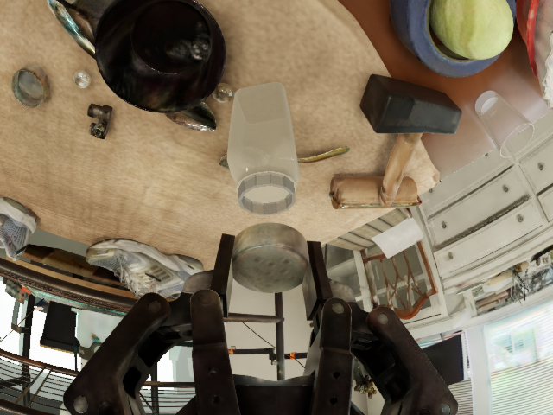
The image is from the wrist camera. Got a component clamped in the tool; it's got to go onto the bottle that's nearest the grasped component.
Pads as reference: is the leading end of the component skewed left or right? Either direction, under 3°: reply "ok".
ok
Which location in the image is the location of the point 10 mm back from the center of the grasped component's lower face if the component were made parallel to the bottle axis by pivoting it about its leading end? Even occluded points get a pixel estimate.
(270, 267)
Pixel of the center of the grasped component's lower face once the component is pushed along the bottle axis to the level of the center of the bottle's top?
(266, 199)
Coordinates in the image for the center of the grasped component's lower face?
(269, 249)
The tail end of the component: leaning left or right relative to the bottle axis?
Left
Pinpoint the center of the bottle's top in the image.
(267, 201)
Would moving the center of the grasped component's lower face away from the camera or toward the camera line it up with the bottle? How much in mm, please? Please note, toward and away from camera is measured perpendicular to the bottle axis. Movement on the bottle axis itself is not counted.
Away, 2 mm
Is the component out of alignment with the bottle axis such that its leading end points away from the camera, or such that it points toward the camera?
Away
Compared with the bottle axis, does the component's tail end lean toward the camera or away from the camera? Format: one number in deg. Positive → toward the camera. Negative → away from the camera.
22
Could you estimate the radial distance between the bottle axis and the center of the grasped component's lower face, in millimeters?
2 mm
